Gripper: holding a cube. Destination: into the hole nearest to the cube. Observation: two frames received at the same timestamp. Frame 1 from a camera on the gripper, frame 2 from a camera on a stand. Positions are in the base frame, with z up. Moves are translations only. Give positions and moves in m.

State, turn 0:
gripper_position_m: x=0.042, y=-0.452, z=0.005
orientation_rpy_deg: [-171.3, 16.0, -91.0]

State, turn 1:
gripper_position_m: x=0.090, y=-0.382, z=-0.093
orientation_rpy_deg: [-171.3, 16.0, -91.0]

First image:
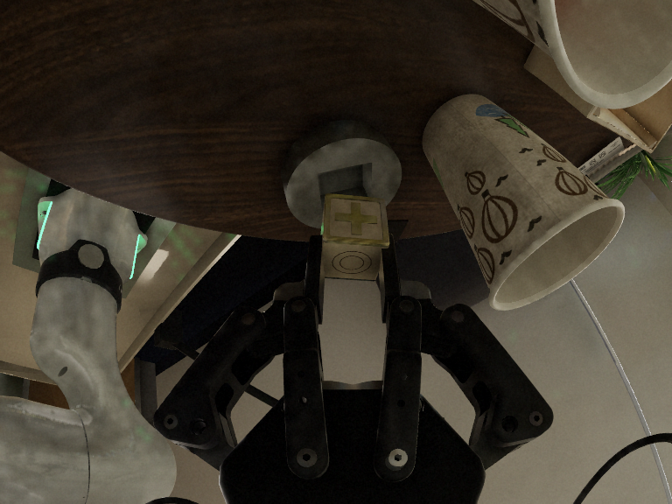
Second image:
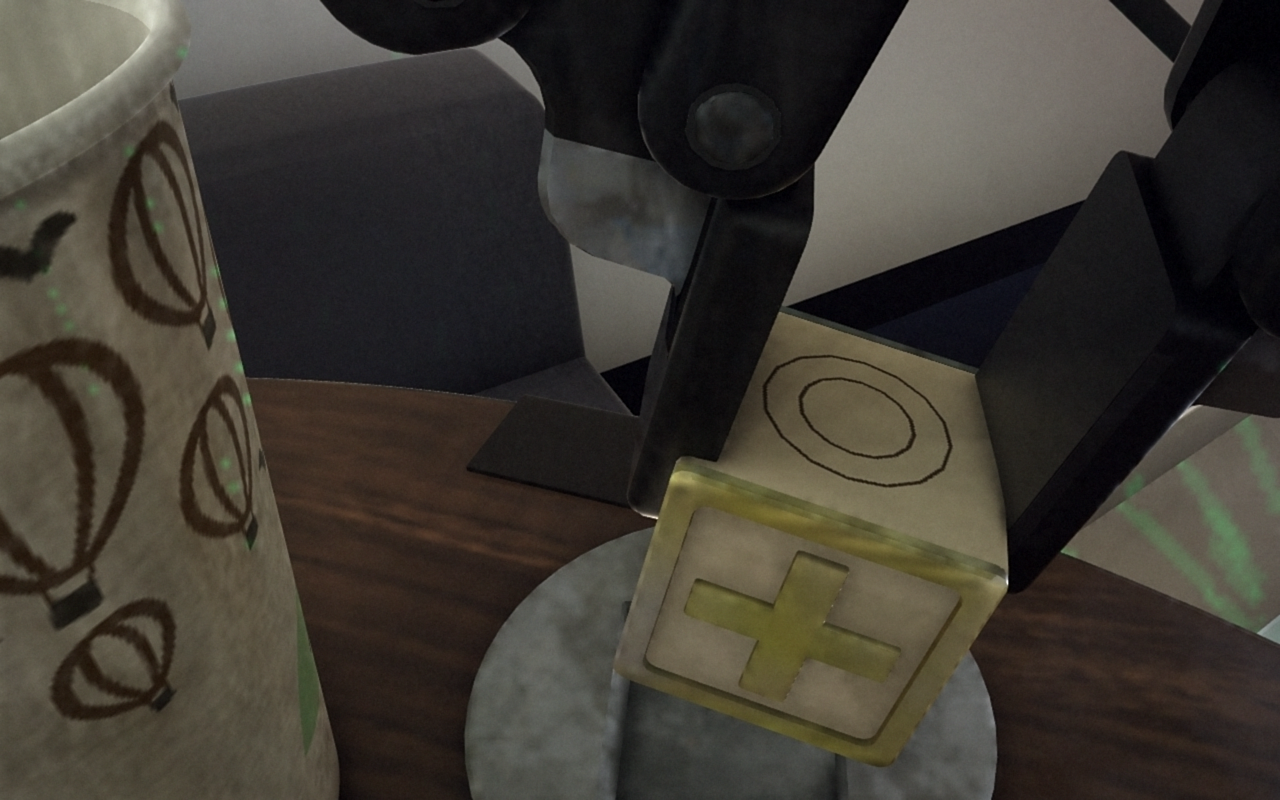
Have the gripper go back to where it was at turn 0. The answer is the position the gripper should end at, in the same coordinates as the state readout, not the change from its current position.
x=0.042, y=-0.452, z=0.005
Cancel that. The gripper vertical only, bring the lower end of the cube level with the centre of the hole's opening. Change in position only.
x=0.000, y=0.000, z=-0.031
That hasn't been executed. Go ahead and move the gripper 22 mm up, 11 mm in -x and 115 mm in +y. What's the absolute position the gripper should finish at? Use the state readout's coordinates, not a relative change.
x=0.079, y=-0.267, z=-0.071
